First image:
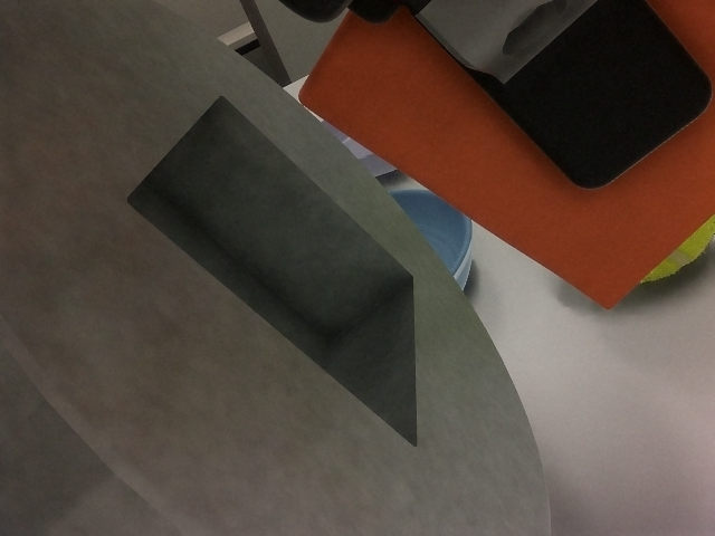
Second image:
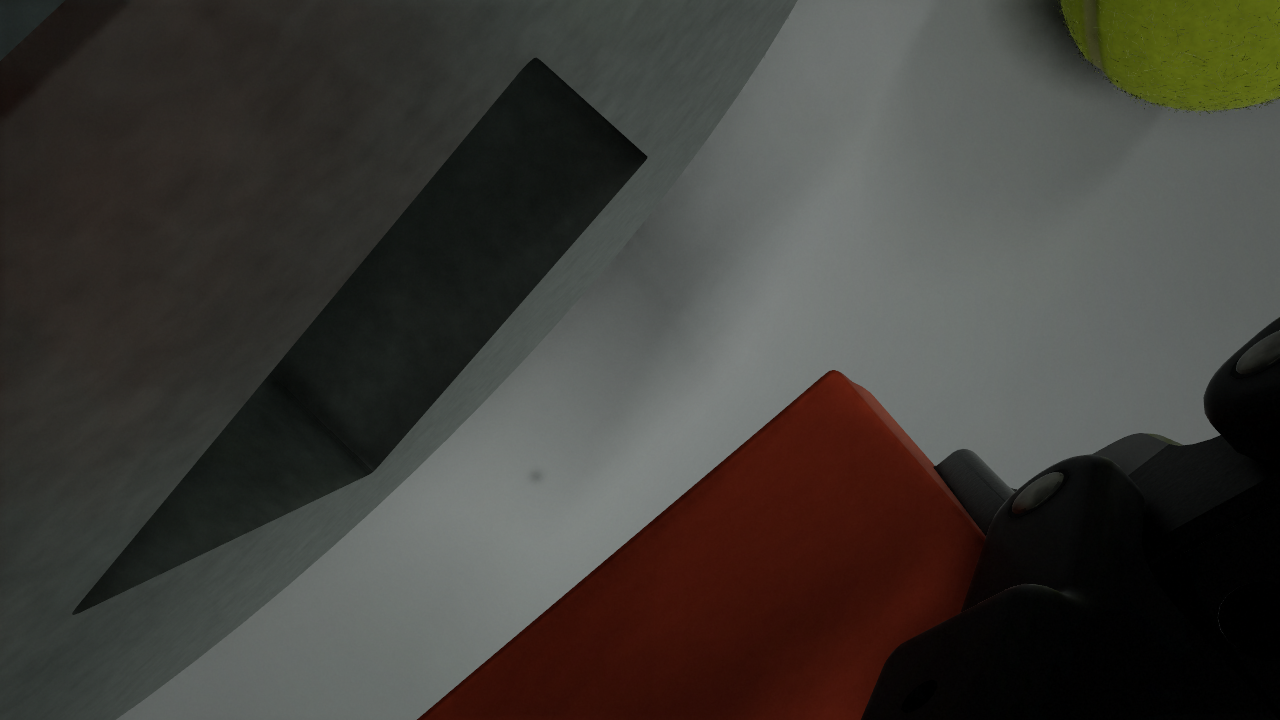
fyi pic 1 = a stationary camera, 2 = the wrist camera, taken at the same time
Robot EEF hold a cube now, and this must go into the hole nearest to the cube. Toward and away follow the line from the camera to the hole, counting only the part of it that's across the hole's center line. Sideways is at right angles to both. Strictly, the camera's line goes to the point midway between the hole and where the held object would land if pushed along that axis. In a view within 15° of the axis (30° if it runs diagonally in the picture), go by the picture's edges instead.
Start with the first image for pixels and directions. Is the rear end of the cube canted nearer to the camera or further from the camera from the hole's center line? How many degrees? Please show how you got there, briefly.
If it were straight, the cube would be seen about 82° from end-on
It's seen about 73° from end-on
Its rear end leans 82 - 73 = 9° nearer to the camera, so its leading end points further from the camera
Answer: 9 degrees nearer
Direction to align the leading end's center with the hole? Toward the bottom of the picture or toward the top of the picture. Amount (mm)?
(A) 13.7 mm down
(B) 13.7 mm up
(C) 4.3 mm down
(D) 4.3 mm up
D
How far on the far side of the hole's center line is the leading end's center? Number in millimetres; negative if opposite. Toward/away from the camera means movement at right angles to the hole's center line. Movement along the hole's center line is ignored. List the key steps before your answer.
The first image: leading end at (460, 139), hole at (306, 248)
The second image: leading end at (662, 542), hole at (426, 333)
Let g be the gap along the axis, d the offset away from the first image's camera, and s the offset downward in the first image
s ≈ 4.3 mm
In the first image it looks 35.7 mm out along the axis: 0.92 g + 0.39 d - 0.01 s = 35.7
In the second image it looks -1.2 mm across the axis (down is positive): -1.0 d - 0.04 s = -1.2
Solving: g = 38.4 mm, d = 1.0 mm
Answer: 1.0
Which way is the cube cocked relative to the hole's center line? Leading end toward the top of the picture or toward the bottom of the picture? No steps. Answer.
Down
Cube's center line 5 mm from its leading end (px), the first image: (476, 119)
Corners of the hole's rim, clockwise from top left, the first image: (221, 94), (413, 276), (417, 449), (124, 200)
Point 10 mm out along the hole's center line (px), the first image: (340, 218)
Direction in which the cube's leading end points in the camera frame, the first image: [-0.54, 0.68, 0.50]
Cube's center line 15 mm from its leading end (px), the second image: (739, 641)
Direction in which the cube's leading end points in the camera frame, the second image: [-0.62, -0.75, 0.23]
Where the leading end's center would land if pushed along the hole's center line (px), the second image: (439, 332)
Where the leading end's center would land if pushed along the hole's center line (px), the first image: (321, 262)
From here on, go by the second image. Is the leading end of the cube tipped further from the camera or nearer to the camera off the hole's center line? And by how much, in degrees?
10 degrees further
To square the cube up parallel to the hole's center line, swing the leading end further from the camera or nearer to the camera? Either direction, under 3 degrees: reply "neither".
Nearer
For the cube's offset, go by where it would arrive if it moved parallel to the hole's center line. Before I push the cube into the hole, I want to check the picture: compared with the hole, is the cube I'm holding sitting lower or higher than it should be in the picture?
higher
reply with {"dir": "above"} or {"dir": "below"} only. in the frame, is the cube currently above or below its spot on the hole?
{"dir": "above"}
